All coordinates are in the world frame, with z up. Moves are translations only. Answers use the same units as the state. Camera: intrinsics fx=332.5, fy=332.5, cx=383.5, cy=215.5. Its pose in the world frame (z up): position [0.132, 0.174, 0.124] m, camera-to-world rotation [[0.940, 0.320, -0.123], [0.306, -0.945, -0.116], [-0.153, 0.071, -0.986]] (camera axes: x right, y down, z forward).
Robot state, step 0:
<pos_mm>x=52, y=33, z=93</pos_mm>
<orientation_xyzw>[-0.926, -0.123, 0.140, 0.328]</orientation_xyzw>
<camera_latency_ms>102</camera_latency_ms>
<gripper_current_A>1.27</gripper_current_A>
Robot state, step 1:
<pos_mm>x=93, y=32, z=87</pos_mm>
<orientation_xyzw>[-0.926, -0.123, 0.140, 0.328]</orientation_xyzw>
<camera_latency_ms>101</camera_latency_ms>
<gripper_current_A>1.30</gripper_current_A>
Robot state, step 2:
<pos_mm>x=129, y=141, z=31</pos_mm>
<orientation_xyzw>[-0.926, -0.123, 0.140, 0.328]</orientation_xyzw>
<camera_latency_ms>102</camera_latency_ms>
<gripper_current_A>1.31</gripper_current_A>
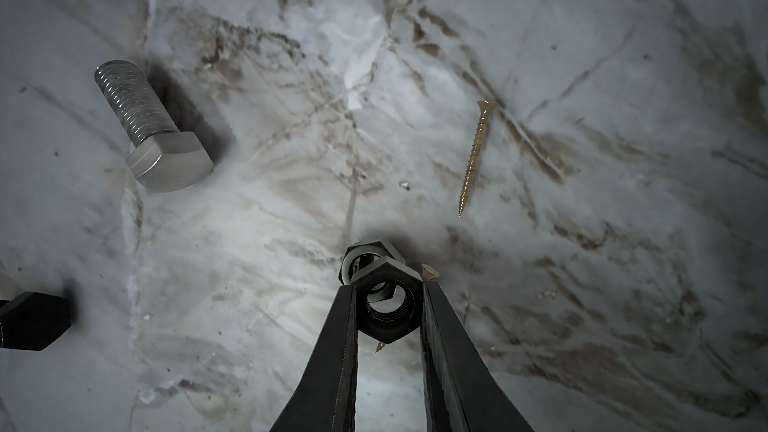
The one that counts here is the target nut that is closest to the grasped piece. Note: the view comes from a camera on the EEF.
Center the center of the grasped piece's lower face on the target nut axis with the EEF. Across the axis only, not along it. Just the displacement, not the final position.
x=-8, y=1, z=0
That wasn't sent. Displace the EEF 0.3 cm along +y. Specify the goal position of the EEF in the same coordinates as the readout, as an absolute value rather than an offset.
x=129, y=144, z=31
